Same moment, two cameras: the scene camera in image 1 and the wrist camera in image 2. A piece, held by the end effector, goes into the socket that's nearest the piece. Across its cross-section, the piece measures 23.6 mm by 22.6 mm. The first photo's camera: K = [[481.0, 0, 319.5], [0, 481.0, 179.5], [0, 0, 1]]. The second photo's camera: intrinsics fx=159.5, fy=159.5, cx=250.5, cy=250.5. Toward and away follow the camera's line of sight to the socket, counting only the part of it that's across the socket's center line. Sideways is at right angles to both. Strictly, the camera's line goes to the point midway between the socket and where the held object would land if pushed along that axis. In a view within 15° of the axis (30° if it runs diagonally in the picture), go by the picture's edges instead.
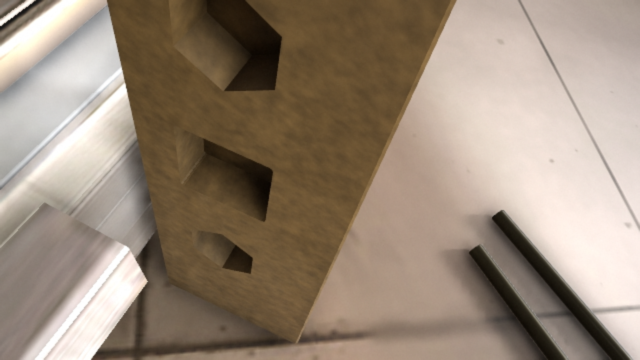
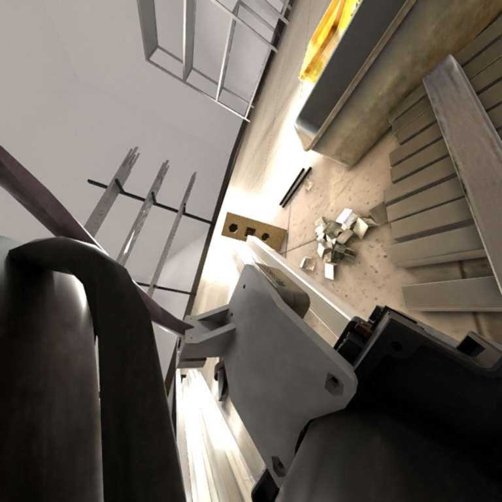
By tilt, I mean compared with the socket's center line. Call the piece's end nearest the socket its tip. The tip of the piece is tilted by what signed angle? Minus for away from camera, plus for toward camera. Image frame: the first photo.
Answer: +5°
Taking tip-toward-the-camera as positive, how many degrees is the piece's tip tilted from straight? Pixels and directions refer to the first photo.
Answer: 5 degrees
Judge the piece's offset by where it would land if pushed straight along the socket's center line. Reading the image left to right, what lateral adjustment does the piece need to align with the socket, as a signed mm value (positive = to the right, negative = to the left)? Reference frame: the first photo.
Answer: +15.1 mm
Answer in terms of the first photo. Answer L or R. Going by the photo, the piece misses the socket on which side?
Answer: L
